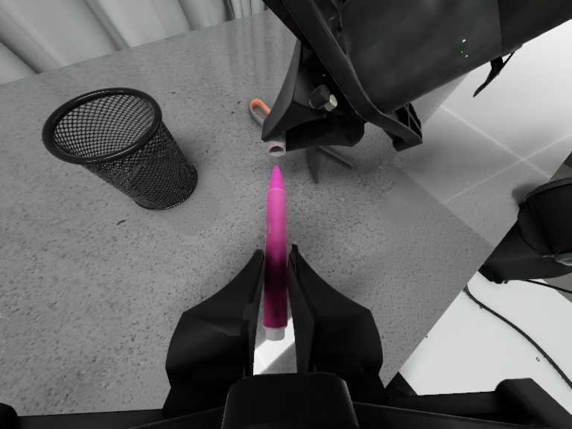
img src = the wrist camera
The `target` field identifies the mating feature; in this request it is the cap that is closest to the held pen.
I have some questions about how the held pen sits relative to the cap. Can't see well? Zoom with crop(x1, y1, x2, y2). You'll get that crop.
crop(240, 100, 340, 200)
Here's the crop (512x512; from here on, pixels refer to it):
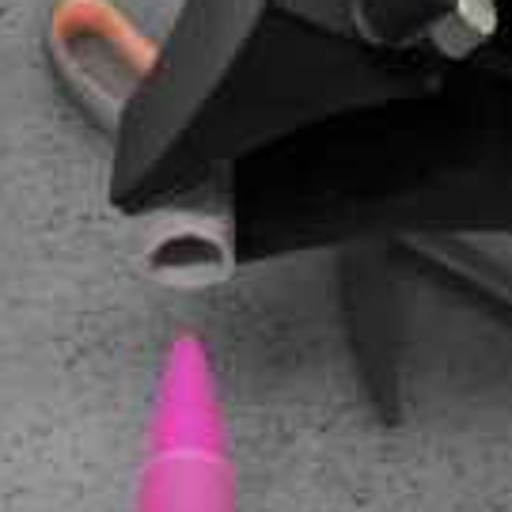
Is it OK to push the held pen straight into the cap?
Yes. It's lined up and straight, so push it straight in.
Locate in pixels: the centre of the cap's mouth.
[188, 262]
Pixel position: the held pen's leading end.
[187, 335]
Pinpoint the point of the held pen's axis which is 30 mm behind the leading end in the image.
[186, 501]
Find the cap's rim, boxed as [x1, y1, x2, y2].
[152, 235, 225, 286]
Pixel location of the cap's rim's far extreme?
[188, 286]
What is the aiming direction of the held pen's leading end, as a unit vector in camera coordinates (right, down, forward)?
[-0.01, -0.94, 0.35]
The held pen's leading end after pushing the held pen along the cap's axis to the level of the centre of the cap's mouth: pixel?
[187, 260]
